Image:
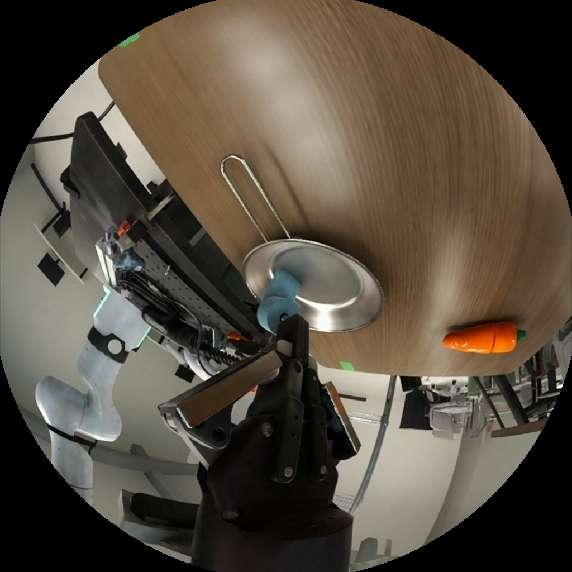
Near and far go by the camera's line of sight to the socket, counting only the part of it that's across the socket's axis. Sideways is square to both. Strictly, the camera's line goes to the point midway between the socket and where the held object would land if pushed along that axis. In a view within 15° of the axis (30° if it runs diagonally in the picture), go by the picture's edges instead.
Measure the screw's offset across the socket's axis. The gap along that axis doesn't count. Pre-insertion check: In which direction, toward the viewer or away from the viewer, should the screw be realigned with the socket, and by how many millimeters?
Away from the viewer, 1.9 mm

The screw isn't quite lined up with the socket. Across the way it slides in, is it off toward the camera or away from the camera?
toward
